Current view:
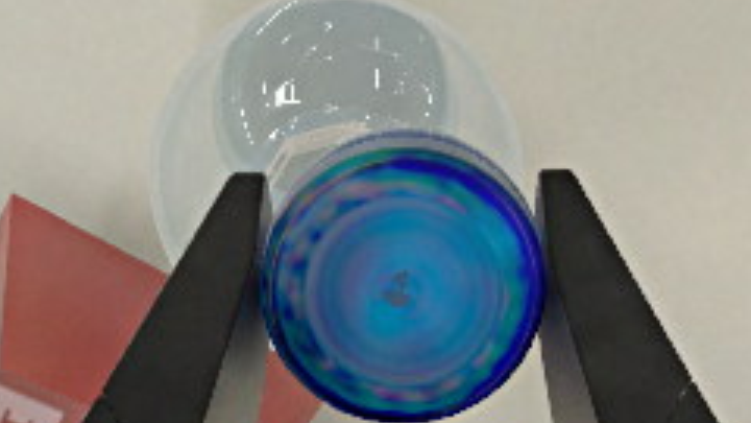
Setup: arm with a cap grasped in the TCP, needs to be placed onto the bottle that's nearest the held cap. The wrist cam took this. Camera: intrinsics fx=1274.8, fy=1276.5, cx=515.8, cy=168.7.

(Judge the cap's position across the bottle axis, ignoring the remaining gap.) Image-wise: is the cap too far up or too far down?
Too far up

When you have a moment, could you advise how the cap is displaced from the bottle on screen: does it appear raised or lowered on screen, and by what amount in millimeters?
Raised, 3.1 mm

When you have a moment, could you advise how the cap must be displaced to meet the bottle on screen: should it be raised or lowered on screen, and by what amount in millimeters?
Lowered, 3.1 mm

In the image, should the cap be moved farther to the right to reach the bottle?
No

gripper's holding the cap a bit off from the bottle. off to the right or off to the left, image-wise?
to the right

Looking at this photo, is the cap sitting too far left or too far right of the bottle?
It's sitting too far right.

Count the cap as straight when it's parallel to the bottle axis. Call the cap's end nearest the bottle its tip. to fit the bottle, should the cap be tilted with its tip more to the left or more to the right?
left
